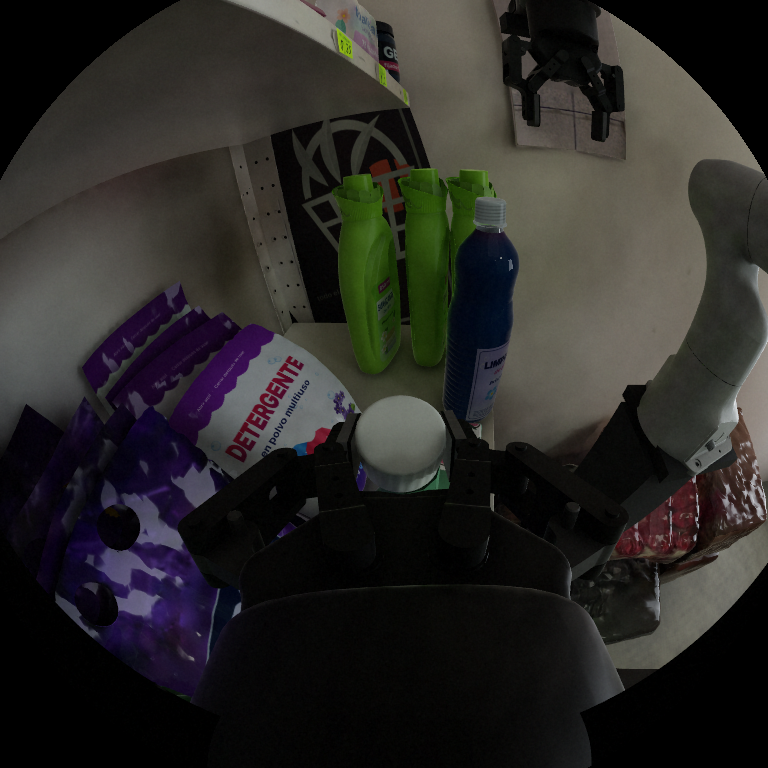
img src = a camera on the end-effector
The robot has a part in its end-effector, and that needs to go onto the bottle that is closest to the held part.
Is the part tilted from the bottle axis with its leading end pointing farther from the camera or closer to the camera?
Farther

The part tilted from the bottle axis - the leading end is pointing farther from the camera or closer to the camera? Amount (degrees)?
Farther, 13°

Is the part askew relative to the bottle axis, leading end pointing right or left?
Left

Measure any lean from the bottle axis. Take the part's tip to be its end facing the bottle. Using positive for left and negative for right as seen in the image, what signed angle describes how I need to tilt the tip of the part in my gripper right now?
-3°

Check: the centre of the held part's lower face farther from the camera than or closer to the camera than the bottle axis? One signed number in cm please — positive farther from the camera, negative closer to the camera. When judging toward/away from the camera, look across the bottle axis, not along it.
0.05
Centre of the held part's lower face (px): [400, 456]
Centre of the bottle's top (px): [407, 463]
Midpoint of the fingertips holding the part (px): [400, 432]
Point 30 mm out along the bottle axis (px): [404, 432]
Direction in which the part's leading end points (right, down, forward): [0.04, 0.54, 0.84]
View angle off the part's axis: 19°
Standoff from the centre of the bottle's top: 0.79 cm
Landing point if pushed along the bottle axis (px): [401, 463]
